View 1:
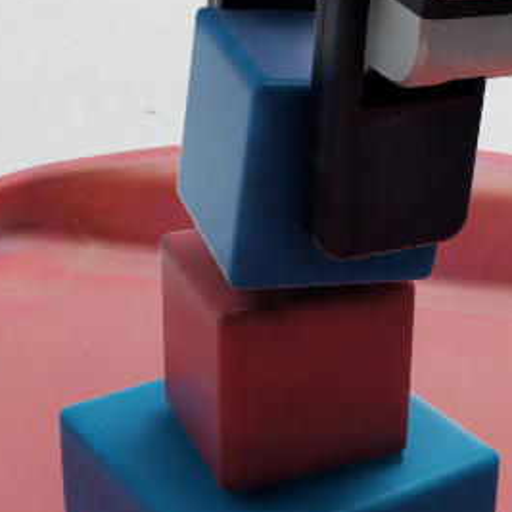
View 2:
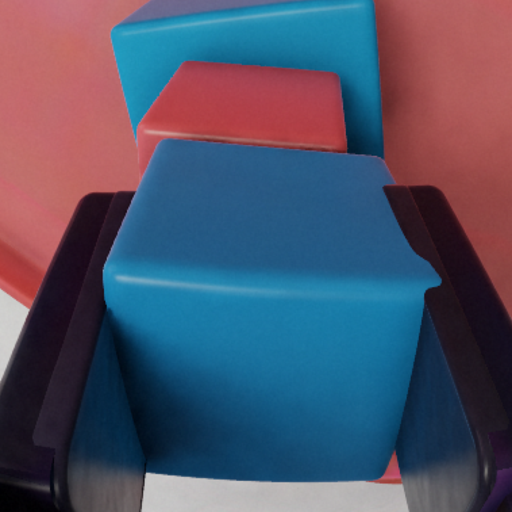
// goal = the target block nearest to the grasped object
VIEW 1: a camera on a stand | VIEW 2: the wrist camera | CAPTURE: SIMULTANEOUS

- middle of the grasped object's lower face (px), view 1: x=301, y=237
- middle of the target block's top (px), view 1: x=285, y=255
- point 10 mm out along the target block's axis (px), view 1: x=286, y=192
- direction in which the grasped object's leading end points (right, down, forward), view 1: [-0.21, 0.88, 0.42]
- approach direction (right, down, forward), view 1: [-0.08, 0.91, 0.40]
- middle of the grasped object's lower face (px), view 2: x=262, y=242
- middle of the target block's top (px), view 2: x=236, y=224
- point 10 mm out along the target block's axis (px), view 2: x=226, y=268
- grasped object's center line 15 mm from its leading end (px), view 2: x=264, y=312
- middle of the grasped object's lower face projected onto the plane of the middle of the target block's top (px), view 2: x=265, y=223
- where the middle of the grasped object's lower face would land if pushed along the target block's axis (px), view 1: x=300, y=266
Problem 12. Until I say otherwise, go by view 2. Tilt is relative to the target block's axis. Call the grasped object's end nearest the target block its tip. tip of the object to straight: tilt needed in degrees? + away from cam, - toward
-6°
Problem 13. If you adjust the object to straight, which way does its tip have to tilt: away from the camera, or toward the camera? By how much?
Toward the camera, 6 degrees
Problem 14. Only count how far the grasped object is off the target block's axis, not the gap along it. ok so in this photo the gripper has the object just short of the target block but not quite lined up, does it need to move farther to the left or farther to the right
farther to the left
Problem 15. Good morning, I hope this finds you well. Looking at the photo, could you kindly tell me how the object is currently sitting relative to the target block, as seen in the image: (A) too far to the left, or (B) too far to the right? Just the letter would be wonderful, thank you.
B
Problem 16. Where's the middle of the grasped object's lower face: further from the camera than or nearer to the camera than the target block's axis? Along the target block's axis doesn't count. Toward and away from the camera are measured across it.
nearer
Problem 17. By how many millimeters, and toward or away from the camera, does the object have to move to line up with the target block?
1.1 mm away from the camera.
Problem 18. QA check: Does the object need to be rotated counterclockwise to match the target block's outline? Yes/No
Yes
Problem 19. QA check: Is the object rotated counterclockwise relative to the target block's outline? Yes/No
No
